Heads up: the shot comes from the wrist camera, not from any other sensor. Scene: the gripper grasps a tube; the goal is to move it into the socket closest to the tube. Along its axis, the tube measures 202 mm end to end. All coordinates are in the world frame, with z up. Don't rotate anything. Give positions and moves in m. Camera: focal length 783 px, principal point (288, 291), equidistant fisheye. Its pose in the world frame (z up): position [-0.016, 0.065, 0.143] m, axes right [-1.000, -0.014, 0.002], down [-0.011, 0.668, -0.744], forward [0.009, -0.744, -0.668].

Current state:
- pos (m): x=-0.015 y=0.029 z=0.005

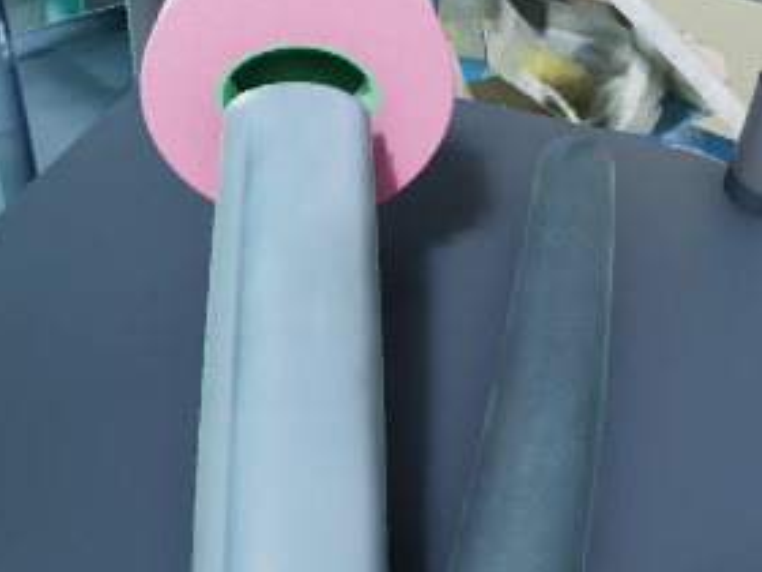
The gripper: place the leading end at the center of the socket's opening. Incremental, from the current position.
x=0.000 y=-0.007 z=0.002
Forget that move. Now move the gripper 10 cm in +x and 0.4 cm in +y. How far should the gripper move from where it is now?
x=0.100 y=0.004 z=0.000
